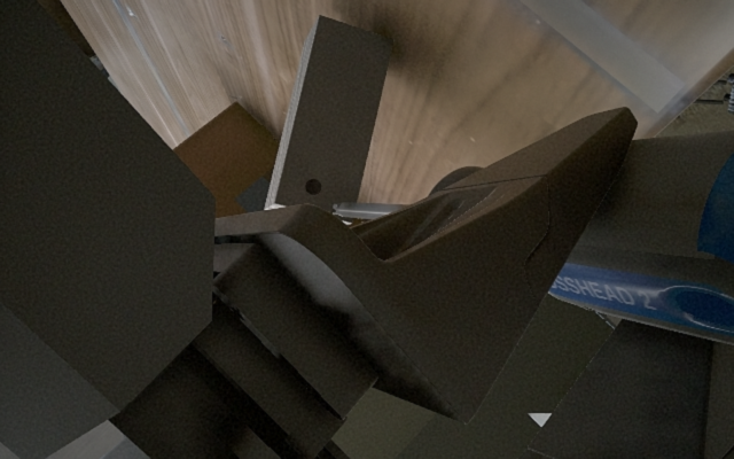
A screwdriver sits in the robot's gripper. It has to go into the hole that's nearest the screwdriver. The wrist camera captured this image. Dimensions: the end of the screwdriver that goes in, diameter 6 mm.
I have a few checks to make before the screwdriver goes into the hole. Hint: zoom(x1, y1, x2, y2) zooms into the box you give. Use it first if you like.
zoom(260, 130, 380, 250)
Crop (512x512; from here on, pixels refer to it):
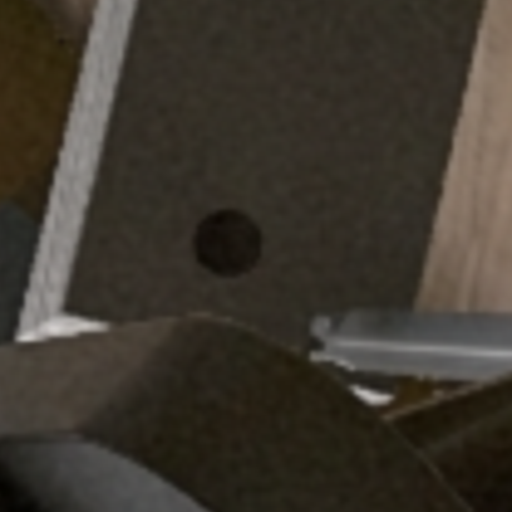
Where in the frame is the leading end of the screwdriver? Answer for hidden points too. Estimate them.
(317, 336)
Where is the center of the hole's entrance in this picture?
(228, 243)
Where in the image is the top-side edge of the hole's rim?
(228, 207)
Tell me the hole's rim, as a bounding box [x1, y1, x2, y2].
[193, 208, 262, 277]
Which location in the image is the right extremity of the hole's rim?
(263, 244)
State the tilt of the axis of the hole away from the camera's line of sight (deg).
12
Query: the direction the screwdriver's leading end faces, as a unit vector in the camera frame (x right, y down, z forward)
[-0.38, -0.05, 0.92]
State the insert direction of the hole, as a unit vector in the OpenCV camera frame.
[-0.26, 0.04, 0.96]
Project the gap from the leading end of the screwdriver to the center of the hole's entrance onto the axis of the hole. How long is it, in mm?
Unclear from nearly end-on: probably 0 to 10 mm. A side view would settle it.
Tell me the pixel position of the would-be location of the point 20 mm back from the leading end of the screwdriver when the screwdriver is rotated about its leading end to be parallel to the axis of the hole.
(365, 321)
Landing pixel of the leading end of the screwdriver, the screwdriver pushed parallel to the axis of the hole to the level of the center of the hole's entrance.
(306, 339)
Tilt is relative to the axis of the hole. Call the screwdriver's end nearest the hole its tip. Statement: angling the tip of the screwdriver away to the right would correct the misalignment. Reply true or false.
true
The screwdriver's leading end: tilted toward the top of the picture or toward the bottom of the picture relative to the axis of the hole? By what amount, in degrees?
5° up
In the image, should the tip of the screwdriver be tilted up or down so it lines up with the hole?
down
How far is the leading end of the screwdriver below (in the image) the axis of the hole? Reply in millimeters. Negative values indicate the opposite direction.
9.5
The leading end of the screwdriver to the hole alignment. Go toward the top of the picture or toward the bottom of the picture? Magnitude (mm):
9.5 mm up
